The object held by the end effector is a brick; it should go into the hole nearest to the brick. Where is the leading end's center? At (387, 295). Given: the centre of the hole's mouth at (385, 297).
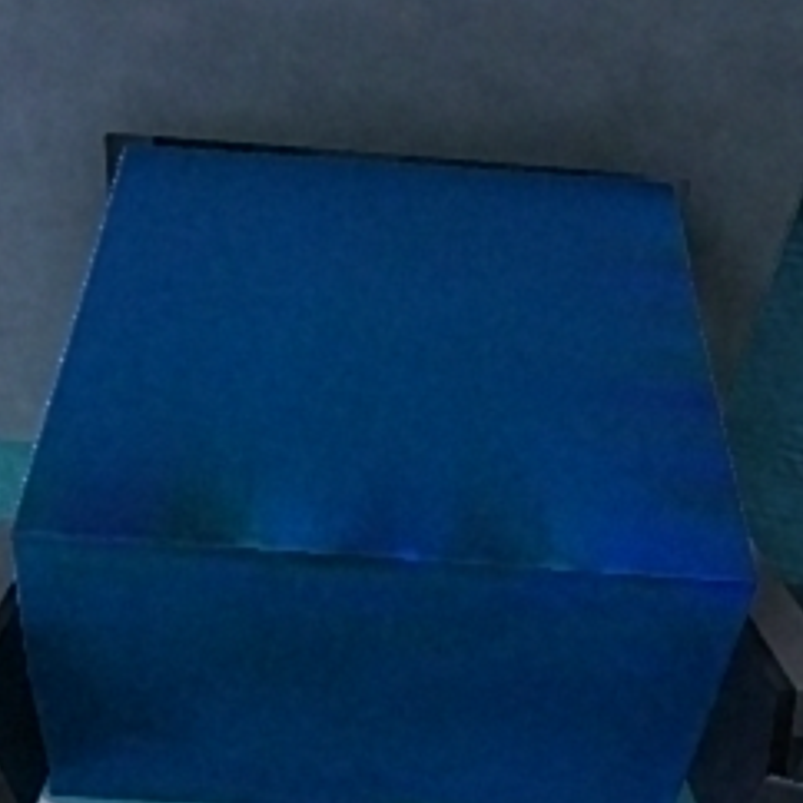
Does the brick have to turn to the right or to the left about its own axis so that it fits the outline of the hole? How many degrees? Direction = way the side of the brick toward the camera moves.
0 degrees
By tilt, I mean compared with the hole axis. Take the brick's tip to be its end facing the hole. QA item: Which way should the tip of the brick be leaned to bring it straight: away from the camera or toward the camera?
The tip should be leaned 4° toward the camera.
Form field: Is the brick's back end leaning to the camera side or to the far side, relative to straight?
The back end leans 4° to the camera side.
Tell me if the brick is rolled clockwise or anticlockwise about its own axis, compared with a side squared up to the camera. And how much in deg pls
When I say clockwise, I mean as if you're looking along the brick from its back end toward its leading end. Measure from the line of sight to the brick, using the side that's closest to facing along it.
Clockwise, 4 degrees
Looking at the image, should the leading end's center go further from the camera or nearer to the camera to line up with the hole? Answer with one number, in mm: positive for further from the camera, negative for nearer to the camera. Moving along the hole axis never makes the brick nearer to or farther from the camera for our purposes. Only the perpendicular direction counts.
2.6
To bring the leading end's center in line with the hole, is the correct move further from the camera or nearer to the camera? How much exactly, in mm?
Further, 2.6 mm
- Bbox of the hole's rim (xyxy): [103, 131, 695, 434]
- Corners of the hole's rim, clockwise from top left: (103, 131), (695, 176), (619, 434), (122, 399)
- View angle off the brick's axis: 37 degrees
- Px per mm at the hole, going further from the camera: 6.1
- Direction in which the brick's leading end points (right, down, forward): [0.03, -0.69, 0.72]
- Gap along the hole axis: 2.8 mm
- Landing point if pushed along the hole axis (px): (388, 281)
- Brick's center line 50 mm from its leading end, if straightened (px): (379, 622)
